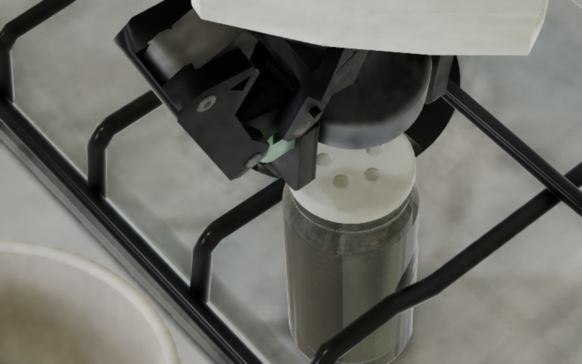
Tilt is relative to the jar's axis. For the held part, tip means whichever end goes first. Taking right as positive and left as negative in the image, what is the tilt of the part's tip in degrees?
-4°
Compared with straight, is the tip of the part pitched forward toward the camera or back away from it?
The tip is pitched back away from the camera.
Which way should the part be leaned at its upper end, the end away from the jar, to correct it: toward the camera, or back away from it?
Back away from it
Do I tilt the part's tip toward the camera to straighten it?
Yes.
